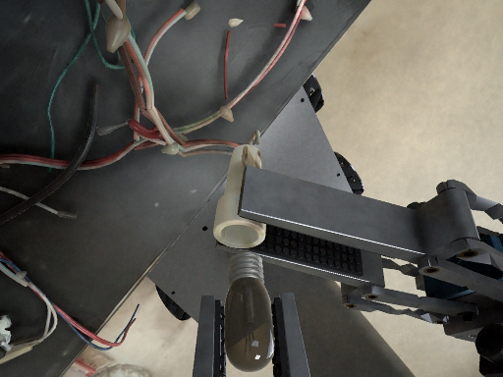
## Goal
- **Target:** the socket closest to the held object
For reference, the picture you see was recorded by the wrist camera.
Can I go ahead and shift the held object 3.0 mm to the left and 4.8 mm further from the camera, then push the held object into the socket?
Not yet. That move goes the wrong way. Tilt the held object's back end 6.2° to the left and 7.5° further from the camera, pivoting on its leading end. Shift the held object 3.0 mm to the left and 4.8 mm nearer to the camera. Then slide it straight in.

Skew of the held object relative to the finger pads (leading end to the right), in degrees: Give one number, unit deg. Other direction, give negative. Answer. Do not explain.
-0.5
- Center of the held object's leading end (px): (244, 252)
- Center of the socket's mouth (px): (239, 235)
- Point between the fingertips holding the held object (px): (247, 316)
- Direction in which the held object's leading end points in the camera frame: [-0.06, -0.68, 0.73]
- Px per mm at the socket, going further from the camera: 1.3
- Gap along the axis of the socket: 4.6 mm
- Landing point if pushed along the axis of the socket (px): (245, 242)
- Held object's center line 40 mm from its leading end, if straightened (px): (236, 356)
